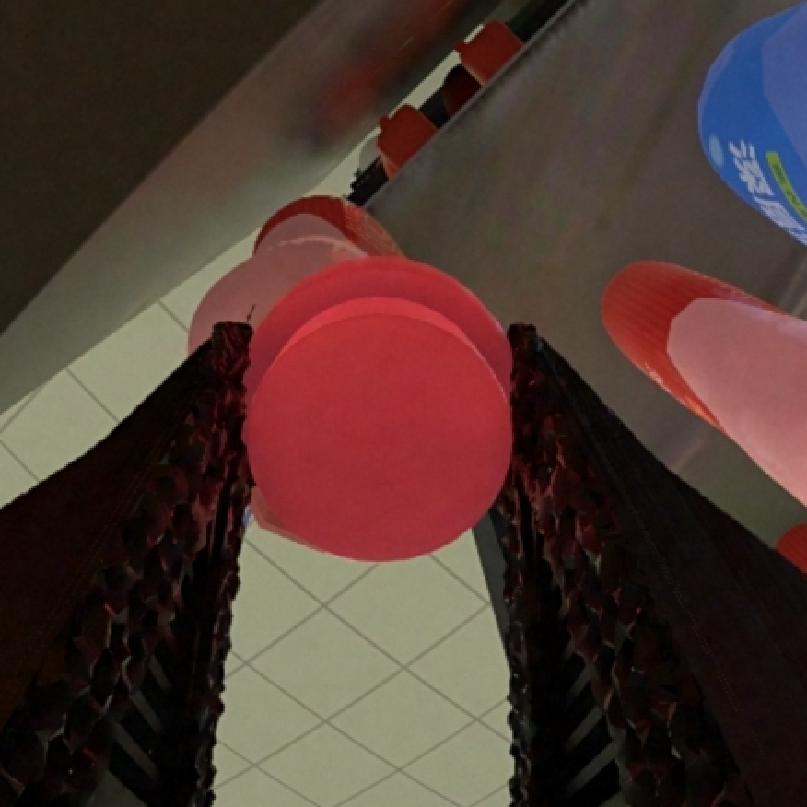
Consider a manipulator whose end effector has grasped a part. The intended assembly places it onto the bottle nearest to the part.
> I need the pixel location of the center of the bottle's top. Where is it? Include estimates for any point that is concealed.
[325, 472]
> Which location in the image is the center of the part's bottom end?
[378, 388]
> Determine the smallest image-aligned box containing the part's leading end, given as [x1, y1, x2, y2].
[247, 256, 509, 509]
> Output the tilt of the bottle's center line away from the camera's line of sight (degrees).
25°
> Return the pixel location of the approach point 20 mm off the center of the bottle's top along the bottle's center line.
[317, 531]
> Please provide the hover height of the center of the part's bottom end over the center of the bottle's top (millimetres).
13.2 mm
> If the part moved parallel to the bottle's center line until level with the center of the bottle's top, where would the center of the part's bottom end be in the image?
[377, 361]
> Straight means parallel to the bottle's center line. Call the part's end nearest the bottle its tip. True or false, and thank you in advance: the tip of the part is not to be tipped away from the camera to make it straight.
True
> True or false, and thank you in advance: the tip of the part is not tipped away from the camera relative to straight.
False
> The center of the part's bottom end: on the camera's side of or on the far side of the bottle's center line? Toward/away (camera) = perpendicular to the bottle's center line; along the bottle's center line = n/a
Camera's side
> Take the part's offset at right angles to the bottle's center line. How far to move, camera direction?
19.2 mm away from the camera.
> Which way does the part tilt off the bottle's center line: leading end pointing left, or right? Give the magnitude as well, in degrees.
Right, 1°
